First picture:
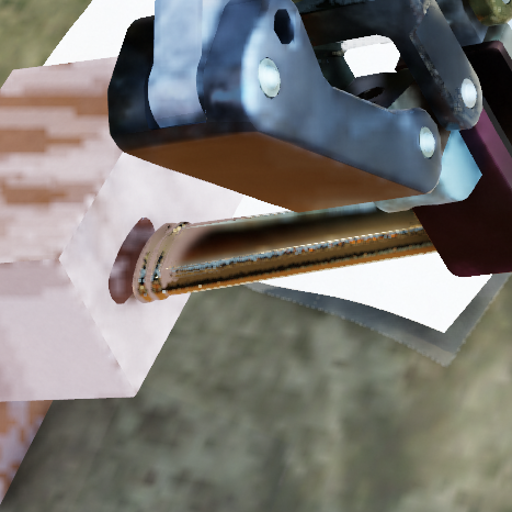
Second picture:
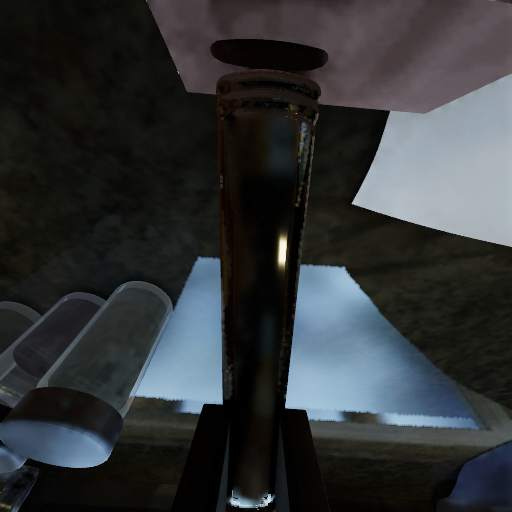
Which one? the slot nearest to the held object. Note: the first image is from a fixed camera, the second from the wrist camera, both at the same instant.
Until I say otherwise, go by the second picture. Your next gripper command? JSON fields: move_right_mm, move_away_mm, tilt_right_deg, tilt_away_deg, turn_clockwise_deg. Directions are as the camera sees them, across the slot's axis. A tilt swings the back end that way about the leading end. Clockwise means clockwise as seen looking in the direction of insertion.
{"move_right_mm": -0.2, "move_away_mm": -1.7, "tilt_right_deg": -1, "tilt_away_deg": 4, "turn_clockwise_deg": 0}
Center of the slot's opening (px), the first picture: (132, 260)
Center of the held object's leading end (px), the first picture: (147, 264)
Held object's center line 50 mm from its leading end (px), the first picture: (351, 234)
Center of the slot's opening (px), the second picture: (269, 56)
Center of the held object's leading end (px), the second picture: (269, 76)
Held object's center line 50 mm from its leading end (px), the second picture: (258, 313)
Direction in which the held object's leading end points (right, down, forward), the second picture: [0.04, -0.99, -0.14]
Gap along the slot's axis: 2.7 mm
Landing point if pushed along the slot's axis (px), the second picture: (270, 61)
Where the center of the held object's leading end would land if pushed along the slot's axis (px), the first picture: (136, 265)
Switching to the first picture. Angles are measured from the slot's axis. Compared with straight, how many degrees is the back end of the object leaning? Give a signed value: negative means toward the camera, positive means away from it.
-2°
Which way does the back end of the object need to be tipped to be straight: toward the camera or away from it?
The back end needs to be tipped away from the camera.
